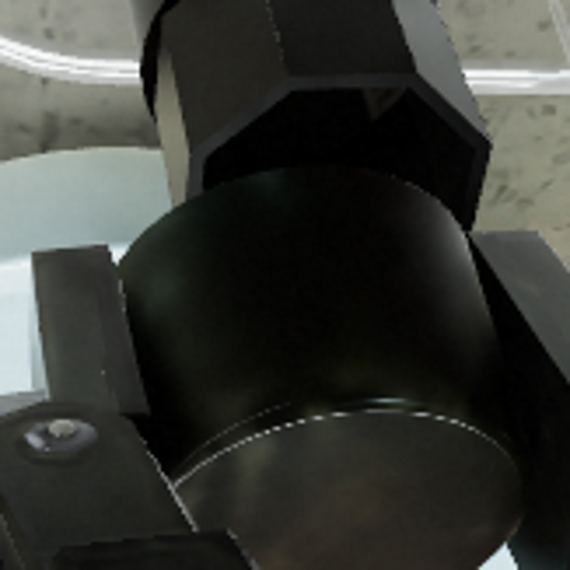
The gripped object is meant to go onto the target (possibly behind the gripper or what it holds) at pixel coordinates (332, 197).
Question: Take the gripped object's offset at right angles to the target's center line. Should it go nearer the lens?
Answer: Yes
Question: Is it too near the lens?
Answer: No
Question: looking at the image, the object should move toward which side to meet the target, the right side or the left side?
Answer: the right side
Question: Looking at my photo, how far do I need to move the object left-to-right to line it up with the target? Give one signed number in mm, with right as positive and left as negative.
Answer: +7 mm
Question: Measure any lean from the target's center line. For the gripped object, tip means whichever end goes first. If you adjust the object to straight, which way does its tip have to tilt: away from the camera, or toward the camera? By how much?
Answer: Away from the camera, 6 degrees
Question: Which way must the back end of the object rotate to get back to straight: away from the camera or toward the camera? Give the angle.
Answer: Toward the camera, 6°
